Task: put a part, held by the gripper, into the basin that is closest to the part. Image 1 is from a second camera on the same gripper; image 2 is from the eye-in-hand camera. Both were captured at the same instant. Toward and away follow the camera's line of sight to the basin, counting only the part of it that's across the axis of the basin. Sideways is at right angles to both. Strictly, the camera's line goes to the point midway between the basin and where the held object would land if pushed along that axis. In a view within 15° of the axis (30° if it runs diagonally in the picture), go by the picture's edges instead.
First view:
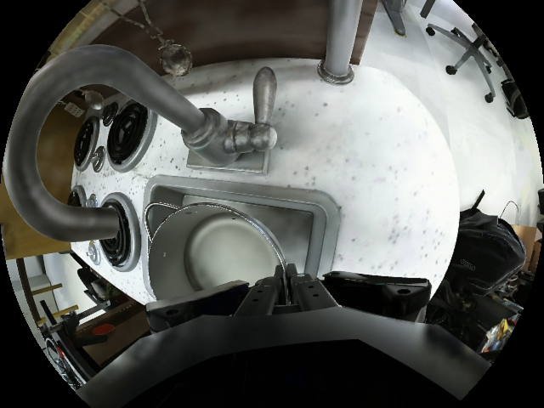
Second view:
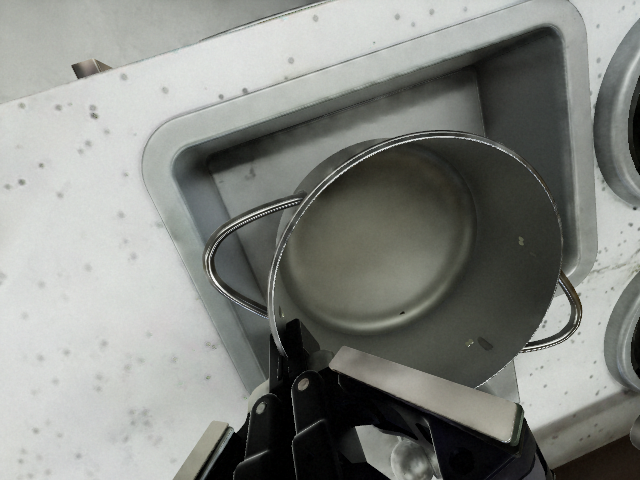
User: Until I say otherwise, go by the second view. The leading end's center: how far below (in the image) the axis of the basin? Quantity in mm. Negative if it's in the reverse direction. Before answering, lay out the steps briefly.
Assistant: Leading end at (377,242), basin at (408,223)
Gap along the axis ≈ 4.9 mm
Pushed straight in, it lands at (374,240)
Its miss has a component of 15.1 px down in the image
Scale that way ≈ 1.63 px/mm
Offset = 15.1 / 1.63 = 9.3 mm
Final answer: 9.3
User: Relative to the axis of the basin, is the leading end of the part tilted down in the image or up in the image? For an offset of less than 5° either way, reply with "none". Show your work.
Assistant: Leading end at (377,242)
50 mm back along its center line: (412,280)
If it were straight, that would be at (415,274)
The difference has a component of 6.0 px down in the image
At about 2.08 px/mm, that's 6.0 / 2.08 = 2.9 mm
Its tail end leans asin(2.9 / 50) = 3° that way, so its leading end points up in the image
Final answer: none
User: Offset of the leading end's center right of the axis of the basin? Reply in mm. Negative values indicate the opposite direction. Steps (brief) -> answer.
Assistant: Leading end at (377,242), basin at (408,223)
Gap along the axis ≈ 4.9 mm
Pushed straight in, it lands at (374,240)
Its miss has a component of 33.1 px left
Scale that way ≈ 1.6 px/mm
Offset = 33.1 / 1.6 = 20.7 mm
Final answer: -20.7
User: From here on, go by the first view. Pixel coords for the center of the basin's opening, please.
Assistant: (215,261)
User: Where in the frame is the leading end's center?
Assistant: (231,265)
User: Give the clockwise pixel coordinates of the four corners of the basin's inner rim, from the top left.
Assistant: (151,183), (328,205), (301,337), (149,289)
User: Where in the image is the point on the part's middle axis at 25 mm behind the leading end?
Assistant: (223,272)
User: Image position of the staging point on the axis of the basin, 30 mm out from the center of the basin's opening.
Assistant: (202,269)
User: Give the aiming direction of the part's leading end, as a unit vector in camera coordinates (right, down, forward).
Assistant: [0.13, 0.04, 0.99]
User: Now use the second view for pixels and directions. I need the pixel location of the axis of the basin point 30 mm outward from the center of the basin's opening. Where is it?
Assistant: (433,237)
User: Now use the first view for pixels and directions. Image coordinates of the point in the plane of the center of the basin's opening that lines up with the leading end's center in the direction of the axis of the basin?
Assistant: (233,264)
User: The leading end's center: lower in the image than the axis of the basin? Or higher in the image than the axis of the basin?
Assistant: Lower
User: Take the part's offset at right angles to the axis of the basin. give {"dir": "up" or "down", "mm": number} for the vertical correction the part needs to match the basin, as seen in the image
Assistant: {"dir": "up", "mm": 14.2}
